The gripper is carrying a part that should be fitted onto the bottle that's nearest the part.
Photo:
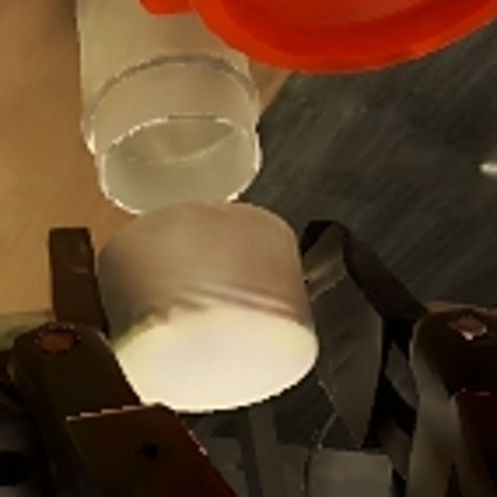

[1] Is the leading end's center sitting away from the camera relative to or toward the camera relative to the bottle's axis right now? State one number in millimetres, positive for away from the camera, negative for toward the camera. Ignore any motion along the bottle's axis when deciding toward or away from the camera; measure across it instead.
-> -3.2
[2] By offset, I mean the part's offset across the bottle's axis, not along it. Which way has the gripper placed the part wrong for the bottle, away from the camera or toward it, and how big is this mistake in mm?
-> Toward the camera, 3.2 mm.
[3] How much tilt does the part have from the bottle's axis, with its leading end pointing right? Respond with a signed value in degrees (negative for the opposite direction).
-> 0
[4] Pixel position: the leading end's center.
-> x=195, y=260
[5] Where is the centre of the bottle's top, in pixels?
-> x=179, y=170
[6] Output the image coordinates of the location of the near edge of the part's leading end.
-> x=186, y=201
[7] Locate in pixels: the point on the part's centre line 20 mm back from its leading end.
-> x=212, y=368
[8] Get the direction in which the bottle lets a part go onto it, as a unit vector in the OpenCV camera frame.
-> [-0.02, -0.80, 0.60]
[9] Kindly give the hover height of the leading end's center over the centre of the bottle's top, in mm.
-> 22.1 mm
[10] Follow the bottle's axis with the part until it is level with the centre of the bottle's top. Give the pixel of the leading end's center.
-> x=179, y=158
